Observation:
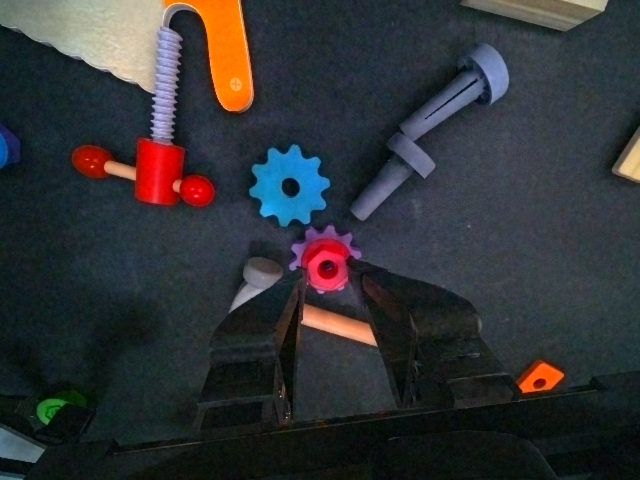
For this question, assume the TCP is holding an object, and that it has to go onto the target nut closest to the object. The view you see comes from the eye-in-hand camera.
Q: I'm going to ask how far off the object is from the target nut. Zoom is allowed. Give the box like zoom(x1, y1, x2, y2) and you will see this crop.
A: zoom(290, 190, 420, 320)
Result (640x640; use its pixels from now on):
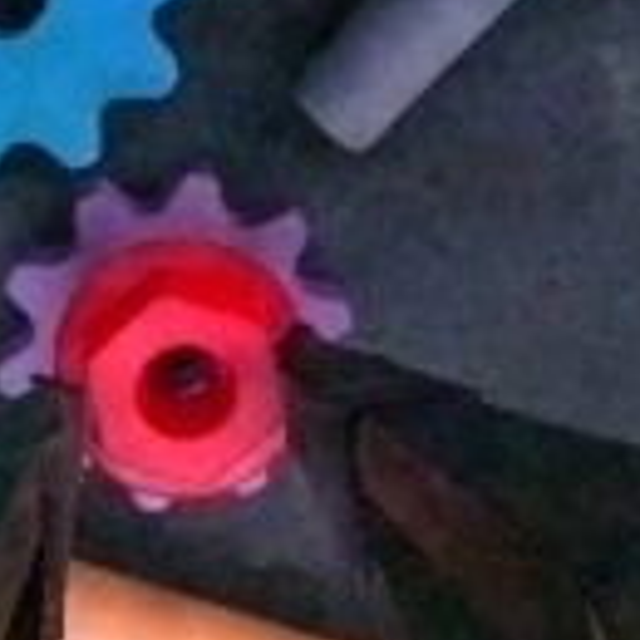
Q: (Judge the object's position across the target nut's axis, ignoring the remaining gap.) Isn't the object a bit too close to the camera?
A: Yes
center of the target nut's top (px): (184, 389)
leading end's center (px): (178, 355)
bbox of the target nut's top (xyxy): [60, 270, 309, 501]
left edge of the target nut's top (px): (60, 410)
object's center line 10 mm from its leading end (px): (184, 383)
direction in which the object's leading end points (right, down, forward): [-0.04, -0.29, 0.96]
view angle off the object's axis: 22.3 degrees
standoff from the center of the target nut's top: 0.1 mm
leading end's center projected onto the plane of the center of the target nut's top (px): (178, 354)
